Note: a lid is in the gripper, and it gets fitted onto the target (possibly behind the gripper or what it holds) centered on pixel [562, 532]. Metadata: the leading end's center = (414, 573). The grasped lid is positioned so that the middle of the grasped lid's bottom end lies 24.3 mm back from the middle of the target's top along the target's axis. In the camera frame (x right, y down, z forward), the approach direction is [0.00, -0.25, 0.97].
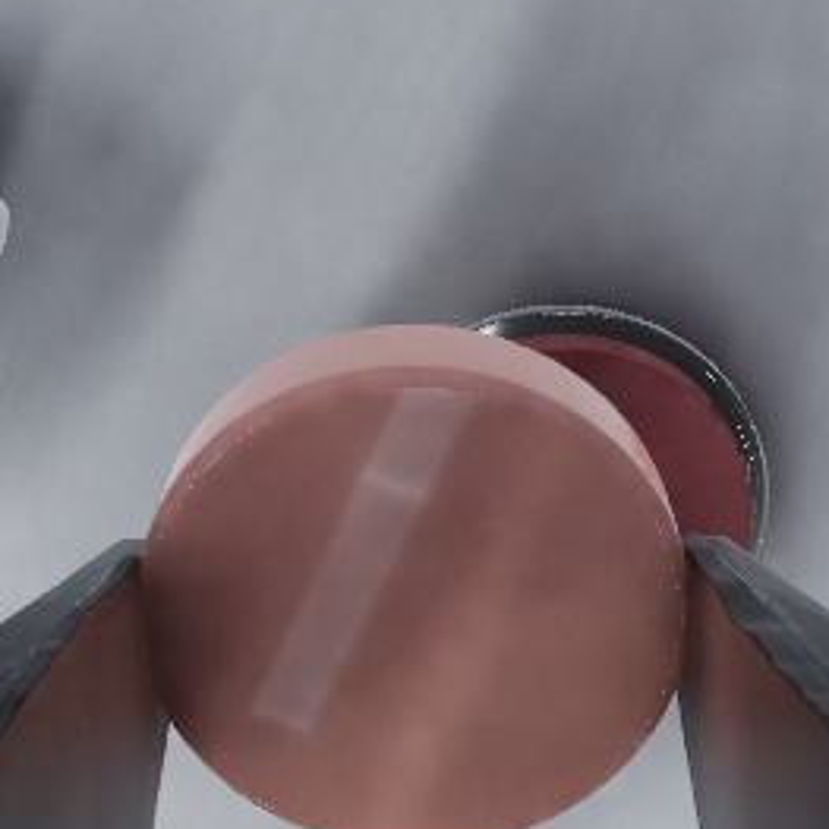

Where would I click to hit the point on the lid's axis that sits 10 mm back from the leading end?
(413, 619)
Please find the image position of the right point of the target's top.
(755, 515)
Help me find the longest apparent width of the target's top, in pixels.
386 px
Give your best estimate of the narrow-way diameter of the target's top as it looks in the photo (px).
342 px
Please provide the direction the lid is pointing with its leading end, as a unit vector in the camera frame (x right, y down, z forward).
[-0.01, -0.25, 0.97]
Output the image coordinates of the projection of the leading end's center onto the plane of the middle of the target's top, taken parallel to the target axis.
(419, 482)
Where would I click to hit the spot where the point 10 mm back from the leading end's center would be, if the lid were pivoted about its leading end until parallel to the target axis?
(412, 619)
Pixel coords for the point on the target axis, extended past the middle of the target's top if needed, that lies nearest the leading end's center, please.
(579, 628)
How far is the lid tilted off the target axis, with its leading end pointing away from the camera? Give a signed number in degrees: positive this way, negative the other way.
0
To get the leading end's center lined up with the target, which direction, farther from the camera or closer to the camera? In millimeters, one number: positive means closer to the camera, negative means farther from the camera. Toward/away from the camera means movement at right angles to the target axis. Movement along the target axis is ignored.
-8.2
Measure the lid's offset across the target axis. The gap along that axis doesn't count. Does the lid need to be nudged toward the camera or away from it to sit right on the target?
Away from it
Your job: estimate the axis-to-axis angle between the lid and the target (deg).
1°
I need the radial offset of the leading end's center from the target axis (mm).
19.1 mm
